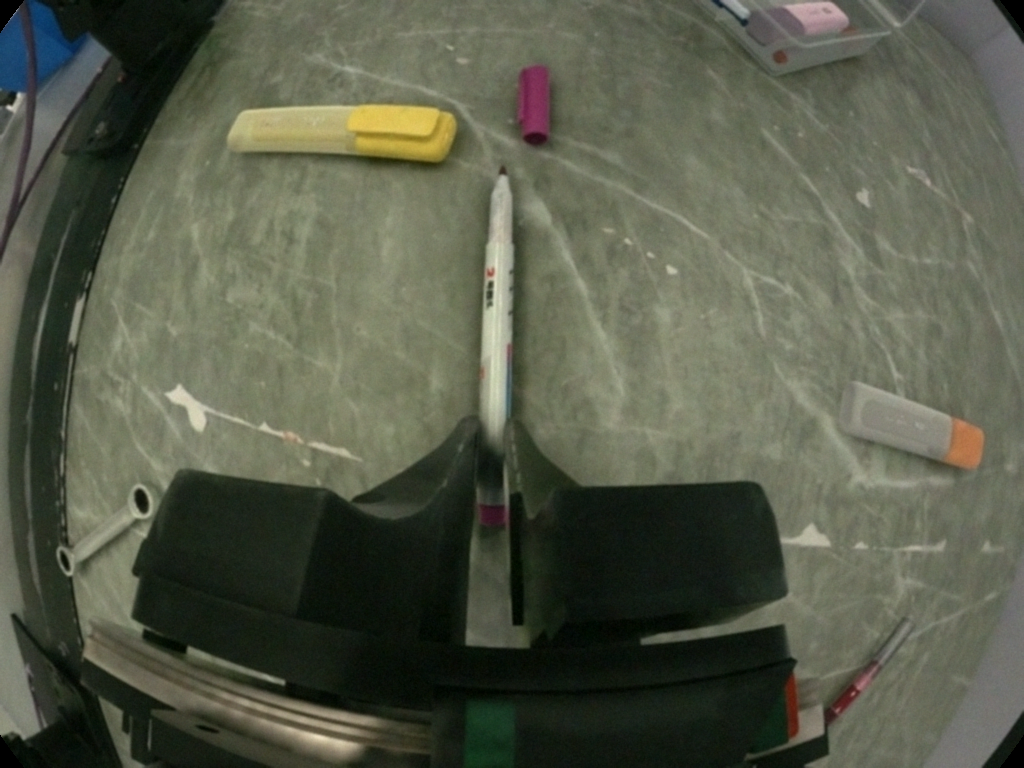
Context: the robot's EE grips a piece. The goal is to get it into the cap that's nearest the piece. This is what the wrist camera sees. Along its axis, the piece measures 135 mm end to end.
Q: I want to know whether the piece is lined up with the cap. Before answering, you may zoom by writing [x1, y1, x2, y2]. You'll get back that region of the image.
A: [400, 110, 560, 270]
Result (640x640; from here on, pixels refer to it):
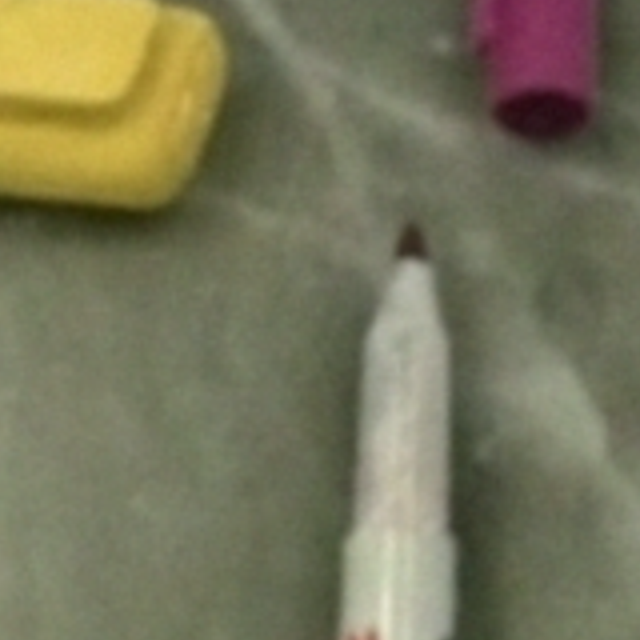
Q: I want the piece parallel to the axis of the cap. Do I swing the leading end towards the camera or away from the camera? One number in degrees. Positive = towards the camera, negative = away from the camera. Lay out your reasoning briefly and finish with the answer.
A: If it were straight, the piece would be seen about 58° from end-on
It's seen about 57° from end-on
Its rear end leans 58 - 57 = 1° towards the camera, so its leading end points away from the camera
Answer: 1
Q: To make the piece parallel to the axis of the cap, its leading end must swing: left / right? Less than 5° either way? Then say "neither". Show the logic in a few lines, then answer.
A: Leading end at (412, 223)
30 mm back along its center line: (401, 491)
If it were straight, that would be at (400, 493)
The difference has a component of 1.0 px right
At about 10.76 px/mm, that's 1.0 / 10.76 = 0.1 mm
Its rear end leans asin(0.1 / 30) = 0° that way
Answer: neither
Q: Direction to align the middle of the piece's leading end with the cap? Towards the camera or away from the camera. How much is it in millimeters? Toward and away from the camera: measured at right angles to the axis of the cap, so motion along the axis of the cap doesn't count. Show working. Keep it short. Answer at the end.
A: Leading end at (412, 223), cap at (542, 114)
Gap along the axis ≈ 17.2 mm
Pushed straight in, it lands at (418, 88)
Its miss has a component of 22.4 px towards the camera
Scale that way ≈ 5.36 px/mm
Offset = 22.4 / 5.36 = 4.2 mm
Answer: 4.2 mm away
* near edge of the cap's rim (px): (544, 89)
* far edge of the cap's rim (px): (540, 138)
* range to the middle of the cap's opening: 18.9 cm
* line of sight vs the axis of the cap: 54°
